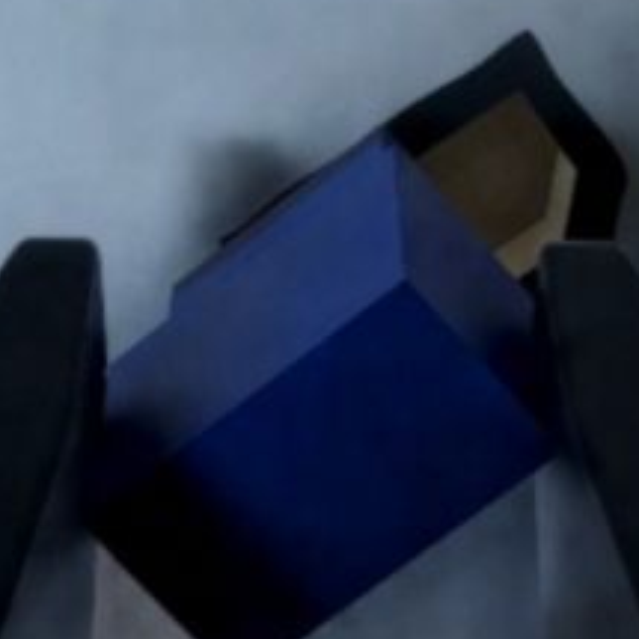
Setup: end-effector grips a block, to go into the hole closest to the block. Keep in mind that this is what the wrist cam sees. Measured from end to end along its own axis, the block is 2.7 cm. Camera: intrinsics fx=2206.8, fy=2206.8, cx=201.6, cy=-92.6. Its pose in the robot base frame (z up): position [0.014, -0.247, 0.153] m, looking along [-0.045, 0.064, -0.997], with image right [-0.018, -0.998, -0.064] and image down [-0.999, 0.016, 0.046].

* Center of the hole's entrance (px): [442, 237]
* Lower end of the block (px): [317, 252]
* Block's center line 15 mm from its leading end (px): [318, 372]
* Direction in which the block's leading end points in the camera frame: [0.05, -0.28, 0.96]
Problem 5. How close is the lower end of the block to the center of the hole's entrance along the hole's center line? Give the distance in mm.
Hard to tell when looking along the axis: roughly 0 to 10 mm. A look from the side would settle it.
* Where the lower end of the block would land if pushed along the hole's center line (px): [318, 238]
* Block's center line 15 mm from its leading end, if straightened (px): [314, 308]
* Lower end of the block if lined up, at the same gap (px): [445, 251]
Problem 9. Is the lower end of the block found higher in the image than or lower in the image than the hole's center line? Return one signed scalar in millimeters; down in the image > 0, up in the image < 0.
0.2
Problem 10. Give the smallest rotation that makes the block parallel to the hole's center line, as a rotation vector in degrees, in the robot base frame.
[-1, 14, 0]
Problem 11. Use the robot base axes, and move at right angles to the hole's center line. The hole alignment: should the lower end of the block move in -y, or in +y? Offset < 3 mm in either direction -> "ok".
-y
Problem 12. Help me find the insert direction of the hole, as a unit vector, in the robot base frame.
[0.00, 0.00, -1.00]
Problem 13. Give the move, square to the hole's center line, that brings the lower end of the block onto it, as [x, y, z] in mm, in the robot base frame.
[0.0, -7.7, 0.0]
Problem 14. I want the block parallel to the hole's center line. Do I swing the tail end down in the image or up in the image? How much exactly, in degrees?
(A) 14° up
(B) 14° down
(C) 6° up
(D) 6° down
A
